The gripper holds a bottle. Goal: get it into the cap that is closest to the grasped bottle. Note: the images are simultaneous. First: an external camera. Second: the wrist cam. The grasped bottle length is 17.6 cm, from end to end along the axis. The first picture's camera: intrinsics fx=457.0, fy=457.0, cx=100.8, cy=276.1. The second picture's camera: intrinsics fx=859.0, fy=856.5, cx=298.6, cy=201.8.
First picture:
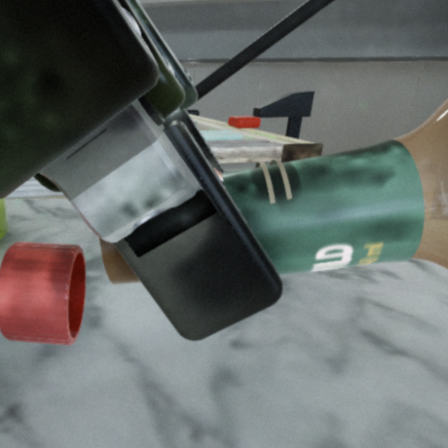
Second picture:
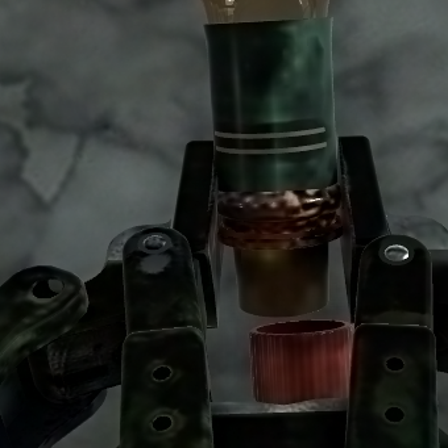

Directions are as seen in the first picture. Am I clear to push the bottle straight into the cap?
No. Swing the bottle's tail end 11° down in the image and 5° away from the camera, pivoting on its leading end. Shift the bottle 12 mm down in the image and 2 mm away from the camera. Then push it straight in.
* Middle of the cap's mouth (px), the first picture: (76, 295)
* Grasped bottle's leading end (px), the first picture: (108, 243)
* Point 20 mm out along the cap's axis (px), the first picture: (162, 300)
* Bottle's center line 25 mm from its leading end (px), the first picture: (220, 227)
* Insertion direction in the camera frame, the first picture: [-0.99, -0.06, 0.14]
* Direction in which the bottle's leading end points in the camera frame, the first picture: [-0.96, 0.13, 0.23]
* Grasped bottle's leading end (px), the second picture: (283, 303)
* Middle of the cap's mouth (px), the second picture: (300, 327)
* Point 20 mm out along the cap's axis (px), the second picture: (295, 239)
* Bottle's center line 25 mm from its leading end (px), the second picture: (277, 187)
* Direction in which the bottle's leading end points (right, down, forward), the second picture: [0.05, 0.98, 0.21]
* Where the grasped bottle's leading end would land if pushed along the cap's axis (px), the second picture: (285, 336)
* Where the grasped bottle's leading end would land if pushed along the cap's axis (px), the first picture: (78, 242)
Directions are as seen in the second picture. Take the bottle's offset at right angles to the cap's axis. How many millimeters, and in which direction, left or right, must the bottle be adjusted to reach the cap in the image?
3 mm, right
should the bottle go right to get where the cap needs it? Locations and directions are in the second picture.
yes
